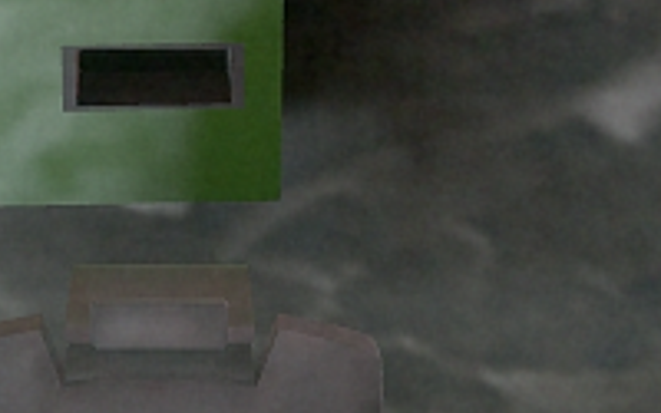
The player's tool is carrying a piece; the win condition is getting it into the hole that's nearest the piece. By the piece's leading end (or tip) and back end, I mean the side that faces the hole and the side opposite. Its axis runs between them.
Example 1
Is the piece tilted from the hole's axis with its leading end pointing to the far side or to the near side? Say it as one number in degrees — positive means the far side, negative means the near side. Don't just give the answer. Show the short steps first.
Leading end at (160, 273)
10 mm back along its center line: (159, 364)
If it were straight, that would be at (162, 367)
The difference has a component of 2.5 px to the near side
At about 16.22 px/mm, that's 2.5 / 16.22 = 0.2 mm
Its back end leans asin(0.2 / 10) = 1° that way, so its leading end points to the far side
Answer: 1
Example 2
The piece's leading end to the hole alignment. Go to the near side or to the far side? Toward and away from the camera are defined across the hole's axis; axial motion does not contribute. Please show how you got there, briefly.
Leading end at (160, 273), hole at (153, 77)
Gap along the axis ≈ 23.0 mm
Pushed straight in, it lands at (157, 112)
Its miss has a component of 35.8 px to the far side
Scale that way ≈ 12.58 px/mm
Offset = 35.8 / 12.58 = 2.8 mm
Answer: near side
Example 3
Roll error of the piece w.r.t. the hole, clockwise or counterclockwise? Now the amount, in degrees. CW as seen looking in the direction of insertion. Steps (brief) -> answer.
Across its leading end, its midline runs from (73, 273) to (247, 273)
Matched to the hole, that would run from (73, 274) to (247, 272)
So it's rolled about 1° clockwise
Answer: 1° clockwise
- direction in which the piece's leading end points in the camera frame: [-0.02, -0.23, 0.97]
